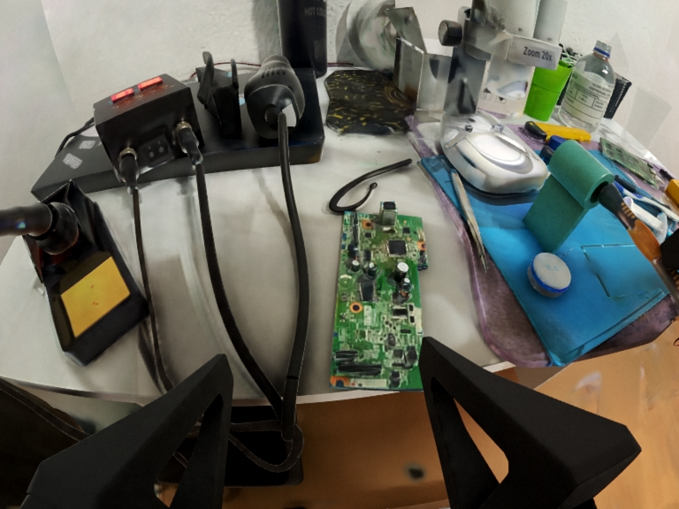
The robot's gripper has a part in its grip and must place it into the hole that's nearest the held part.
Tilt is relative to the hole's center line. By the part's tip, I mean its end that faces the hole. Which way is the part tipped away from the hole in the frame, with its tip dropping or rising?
rising
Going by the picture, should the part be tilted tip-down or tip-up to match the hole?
tip-down
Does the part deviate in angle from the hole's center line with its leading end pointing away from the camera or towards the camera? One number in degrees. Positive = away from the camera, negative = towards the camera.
-0.6
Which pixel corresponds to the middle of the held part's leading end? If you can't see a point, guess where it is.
(604, 190)
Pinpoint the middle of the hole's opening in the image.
(599, 192)
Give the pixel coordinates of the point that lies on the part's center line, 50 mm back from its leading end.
(647, 243)
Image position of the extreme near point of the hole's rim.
(595, 188)
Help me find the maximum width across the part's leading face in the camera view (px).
21 px
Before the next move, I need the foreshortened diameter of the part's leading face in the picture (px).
8 px
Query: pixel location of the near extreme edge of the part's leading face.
(601, 187)
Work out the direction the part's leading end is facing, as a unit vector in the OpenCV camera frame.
[-0.25, -0.76, 0.60]
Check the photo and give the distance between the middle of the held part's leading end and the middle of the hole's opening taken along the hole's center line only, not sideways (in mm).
2.7 mm
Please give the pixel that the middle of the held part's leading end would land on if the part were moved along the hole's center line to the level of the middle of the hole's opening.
(601, 188)
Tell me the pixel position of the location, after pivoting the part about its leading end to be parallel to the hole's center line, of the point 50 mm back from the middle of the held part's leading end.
(649, 242)
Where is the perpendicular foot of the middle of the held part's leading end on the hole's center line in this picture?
(601, 194)
